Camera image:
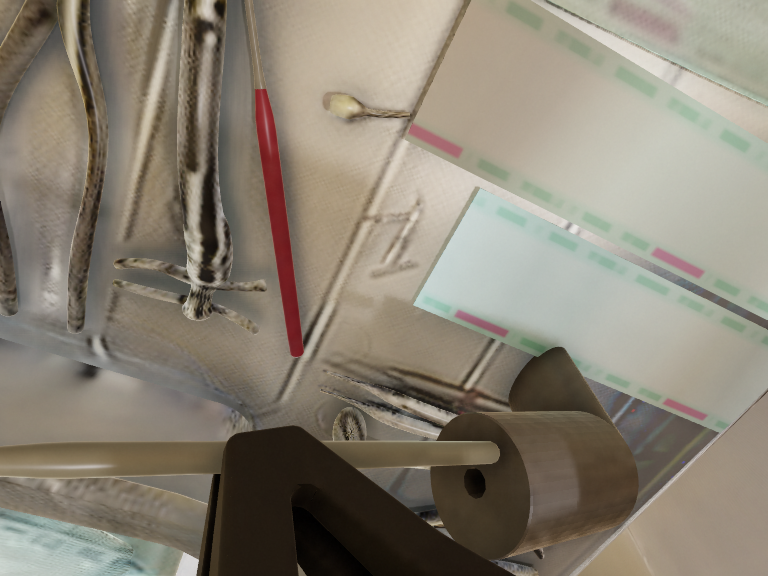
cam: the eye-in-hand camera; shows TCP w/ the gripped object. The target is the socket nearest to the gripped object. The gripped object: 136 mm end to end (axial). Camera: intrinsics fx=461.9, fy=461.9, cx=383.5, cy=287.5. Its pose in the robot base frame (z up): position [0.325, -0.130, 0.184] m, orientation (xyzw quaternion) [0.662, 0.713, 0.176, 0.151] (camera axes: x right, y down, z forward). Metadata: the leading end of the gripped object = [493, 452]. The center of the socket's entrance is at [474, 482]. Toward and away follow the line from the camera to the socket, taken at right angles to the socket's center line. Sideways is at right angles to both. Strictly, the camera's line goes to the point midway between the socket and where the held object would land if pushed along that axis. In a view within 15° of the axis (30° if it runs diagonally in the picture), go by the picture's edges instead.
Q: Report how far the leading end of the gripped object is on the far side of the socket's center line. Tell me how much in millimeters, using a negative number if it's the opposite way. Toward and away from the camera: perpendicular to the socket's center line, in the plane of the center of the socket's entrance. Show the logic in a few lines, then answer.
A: Leading end at [493, 452], socket at [474, 482]
Gap along the axis ≈ 1.9 mm
Pushed straight in, it lands at [498, 452]
Its miss has a component of 28.6 px toward the camera
Scale that way ≈ 2.83 px/mm
Offset = 28.6 / 2.83 = 10.1 mm
Final answer: -10.1
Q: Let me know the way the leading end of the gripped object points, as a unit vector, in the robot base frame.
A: [0.32, 0.87, -0.37]
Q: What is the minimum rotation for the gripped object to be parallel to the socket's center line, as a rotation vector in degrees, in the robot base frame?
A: [-3, 1, 0]
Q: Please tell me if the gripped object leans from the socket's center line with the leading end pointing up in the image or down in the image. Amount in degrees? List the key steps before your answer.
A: Leading end at [493, 452]
50 mm back along its center line: [312, 455]
If it were straight, that would be at [316, 467]
The difference has a component of 12.7 px up in the image
At about 5.45 px/mm, that's 12.7 / 5.45 = 2.3 mm
Its rear end leans asin(2.3 / 50) = 3° that way, so its leading end points down in the image
Final answer: down, 3°
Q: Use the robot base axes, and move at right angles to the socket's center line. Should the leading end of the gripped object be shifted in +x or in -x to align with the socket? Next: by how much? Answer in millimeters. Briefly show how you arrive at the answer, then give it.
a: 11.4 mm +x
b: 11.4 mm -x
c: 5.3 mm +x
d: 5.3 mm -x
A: Move down in the image ≈ 6.8 mm, along [0.64, 0.14, 0.75]
Move away from the camera ≈ 10.1 mm, along [0.70, -0.51, -0.50]
x: 6.8 × 0.64 + 10.1 × 0.7 = 11.4 mm
Final answer: a
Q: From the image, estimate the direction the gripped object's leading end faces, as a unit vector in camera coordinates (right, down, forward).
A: [0.84, 0.17, 0.52]
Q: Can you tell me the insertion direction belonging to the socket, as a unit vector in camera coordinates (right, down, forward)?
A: [0.81, 0.14, 0.56]
